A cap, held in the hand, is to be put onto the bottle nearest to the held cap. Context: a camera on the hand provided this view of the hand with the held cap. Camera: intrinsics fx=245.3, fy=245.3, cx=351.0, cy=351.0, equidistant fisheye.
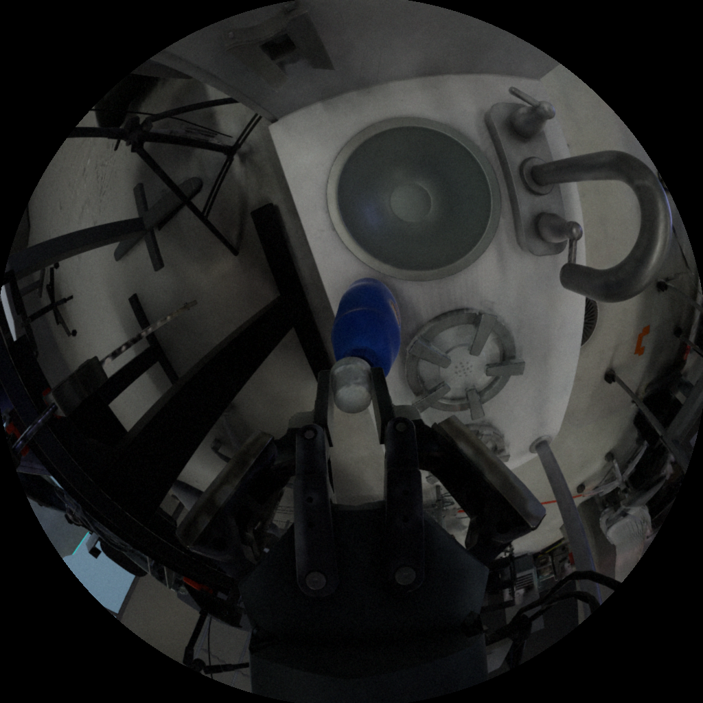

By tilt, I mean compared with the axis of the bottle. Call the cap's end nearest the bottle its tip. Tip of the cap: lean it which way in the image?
Right

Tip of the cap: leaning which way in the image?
Left

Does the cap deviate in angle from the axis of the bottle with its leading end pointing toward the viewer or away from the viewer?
away
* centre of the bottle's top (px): (358, 368)
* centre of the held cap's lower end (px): (351, 374)
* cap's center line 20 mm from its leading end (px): (353, 396)
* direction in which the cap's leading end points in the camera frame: [-0.05, -0.47, 0.88]
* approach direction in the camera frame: [0.15, -0.49, 0.86]
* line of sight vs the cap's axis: 33.5°
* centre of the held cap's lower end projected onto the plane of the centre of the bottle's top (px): (353, 367)
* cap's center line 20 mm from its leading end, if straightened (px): (345, 396)
